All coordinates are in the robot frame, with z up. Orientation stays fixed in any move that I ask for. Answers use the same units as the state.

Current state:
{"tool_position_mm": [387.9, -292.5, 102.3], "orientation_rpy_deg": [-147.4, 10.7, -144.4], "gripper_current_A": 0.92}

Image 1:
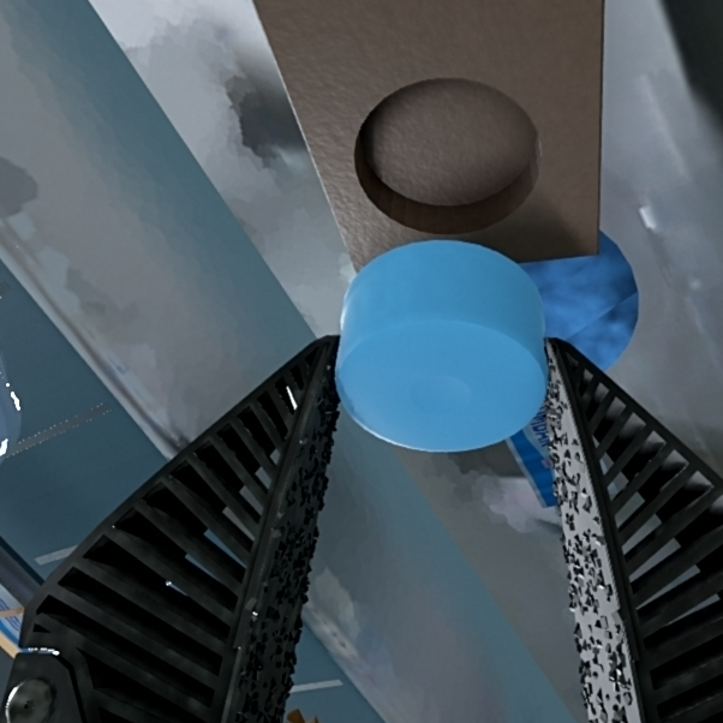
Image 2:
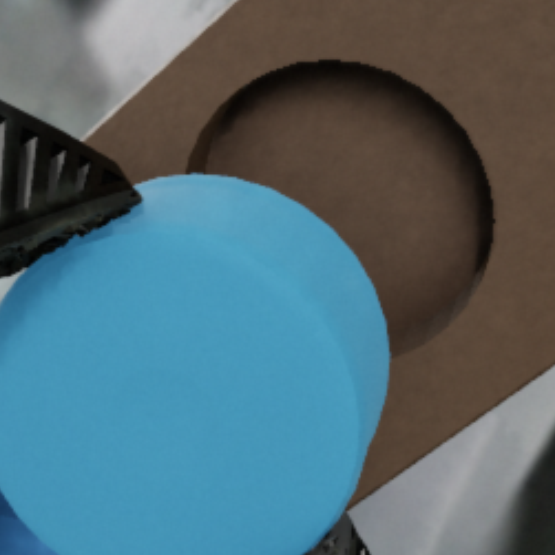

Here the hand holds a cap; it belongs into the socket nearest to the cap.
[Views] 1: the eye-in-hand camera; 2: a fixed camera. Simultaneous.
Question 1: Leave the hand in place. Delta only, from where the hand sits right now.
[0.0, 0.0, 0.0]
